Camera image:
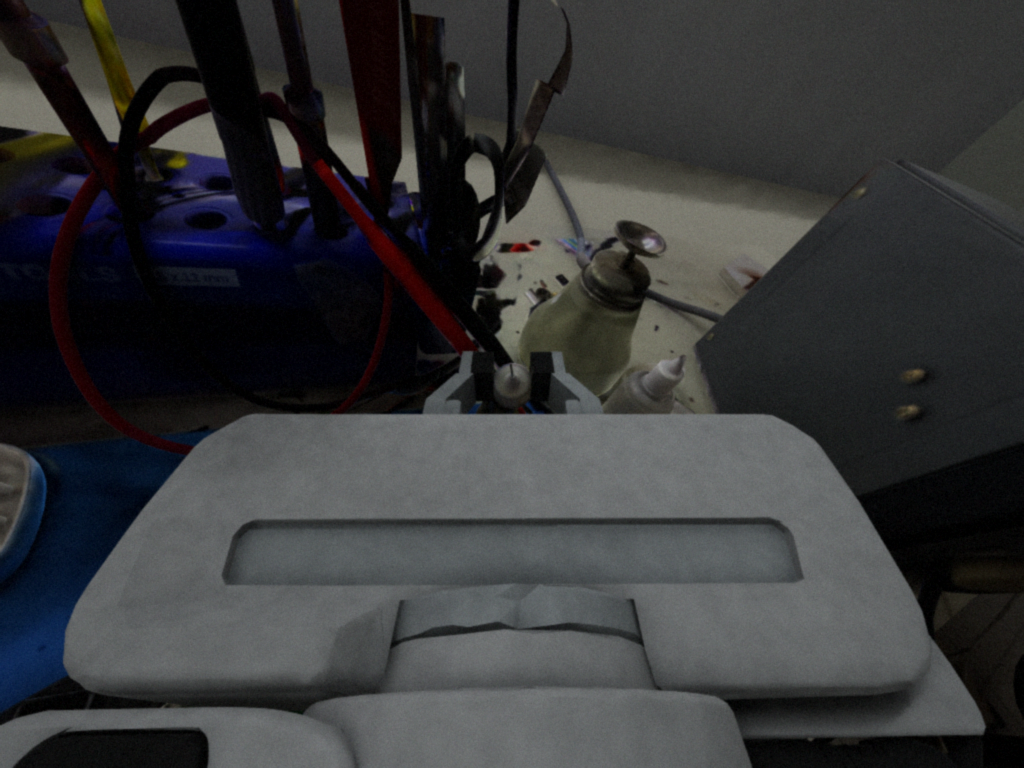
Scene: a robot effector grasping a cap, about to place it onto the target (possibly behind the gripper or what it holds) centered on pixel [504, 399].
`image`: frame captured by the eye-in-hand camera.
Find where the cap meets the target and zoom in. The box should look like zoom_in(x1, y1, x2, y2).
zoom_in(460, 310, 590, 440)
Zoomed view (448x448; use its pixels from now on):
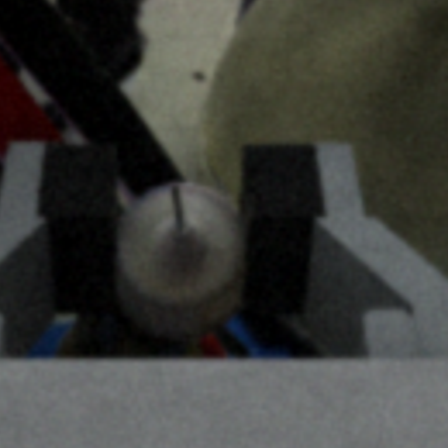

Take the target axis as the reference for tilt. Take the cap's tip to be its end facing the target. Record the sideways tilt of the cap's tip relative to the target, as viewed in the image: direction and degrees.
Right, 7°

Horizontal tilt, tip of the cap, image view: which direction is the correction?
Left

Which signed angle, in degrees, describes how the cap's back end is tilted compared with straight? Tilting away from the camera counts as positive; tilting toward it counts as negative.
-24°

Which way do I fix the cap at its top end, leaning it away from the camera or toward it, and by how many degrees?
Away from the camera, 24°

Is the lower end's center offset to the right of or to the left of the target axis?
Right

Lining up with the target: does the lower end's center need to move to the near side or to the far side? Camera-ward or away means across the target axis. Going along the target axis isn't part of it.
Near side

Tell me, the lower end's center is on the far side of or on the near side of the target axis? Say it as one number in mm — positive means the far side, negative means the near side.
3.9
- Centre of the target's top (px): (154, 308)
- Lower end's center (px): (180, 272)
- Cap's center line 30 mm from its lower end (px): (182, 197)
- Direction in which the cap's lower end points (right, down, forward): [-0.01, 0.30, 0.95]
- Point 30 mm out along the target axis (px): (216, 171)
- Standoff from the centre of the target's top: 4.9 mm
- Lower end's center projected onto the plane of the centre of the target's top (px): (171, 291)
